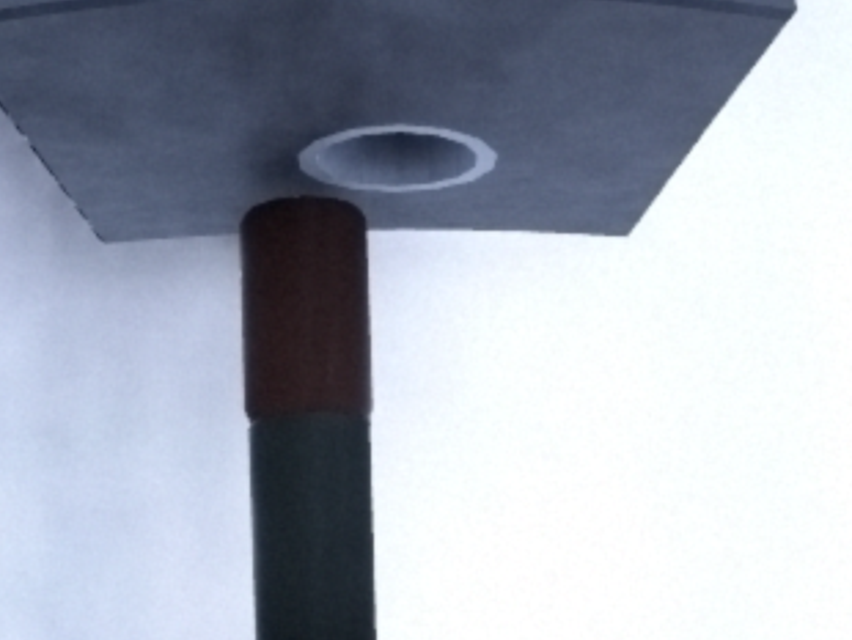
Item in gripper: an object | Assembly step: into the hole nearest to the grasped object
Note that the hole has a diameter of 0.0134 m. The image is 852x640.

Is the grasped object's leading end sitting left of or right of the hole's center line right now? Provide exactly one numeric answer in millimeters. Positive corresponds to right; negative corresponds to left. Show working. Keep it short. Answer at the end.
Leading end at [303, 210], hole at [397, 160]
Gap along the axis ≈ 2.6 mm
Pushed straight in, it lands at [302, 184]
Its miss has a component of 95.1 px left
Scale that way ≈ 11.8 px/mm
Offset = 95.1 / 11.8 = 8.1 mm
Answer: -8.1
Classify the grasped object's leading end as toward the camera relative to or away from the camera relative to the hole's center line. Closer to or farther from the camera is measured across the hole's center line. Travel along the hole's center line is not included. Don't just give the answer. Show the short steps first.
Leading end at [303, 210], hole at [397, 160]
Gap along the axis ≈ 2.6 mm
Pushed straight in, it lands at [302, 184]
Its miss has a component of 22.3 px away from the camera
Scale that way ≈ 3.84 px/mm
Offset = 22.3 / 3.84 = 5.8 mm
Answer: Away
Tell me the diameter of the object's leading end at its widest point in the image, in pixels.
127 px
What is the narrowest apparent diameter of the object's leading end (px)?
41 px
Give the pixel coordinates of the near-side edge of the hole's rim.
[399, 131]
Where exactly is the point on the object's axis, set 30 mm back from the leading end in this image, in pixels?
[313, 535]
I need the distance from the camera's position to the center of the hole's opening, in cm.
11.1 cm
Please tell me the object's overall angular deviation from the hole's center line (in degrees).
1°
